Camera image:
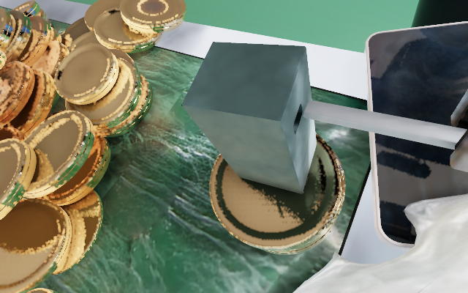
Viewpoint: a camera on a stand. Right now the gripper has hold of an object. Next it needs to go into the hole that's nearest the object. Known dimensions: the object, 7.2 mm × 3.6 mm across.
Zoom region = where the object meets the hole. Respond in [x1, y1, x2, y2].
[280, 70, 410, 200]
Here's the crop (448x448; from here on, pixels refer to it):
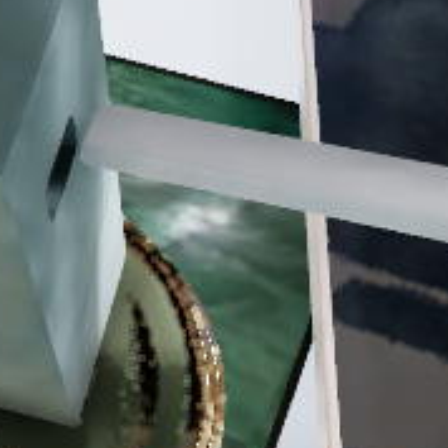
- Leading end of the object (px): [87, 132]
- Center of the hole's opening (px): [61, 168]
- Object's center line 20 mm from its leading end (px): [282, 171]
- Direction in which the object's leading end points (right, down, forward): [-0.90, -0.25, 0.37]
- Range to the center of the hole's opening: 10.9 cm
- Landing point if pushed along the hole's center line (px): [71, 129]
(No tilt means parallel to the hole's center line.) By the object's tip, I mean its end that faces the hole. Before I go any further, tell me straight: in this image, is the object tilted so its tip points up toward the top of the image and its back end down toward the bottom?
Yes
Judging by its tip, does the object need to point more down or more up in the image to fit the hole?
down
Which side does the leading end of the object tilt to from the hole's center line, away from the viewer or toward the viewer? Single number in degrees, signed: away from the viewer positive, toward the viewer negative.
-2.7
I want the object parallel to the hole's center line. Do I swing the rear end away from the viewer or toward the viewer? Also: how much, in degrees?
Toward, 2.7 deg
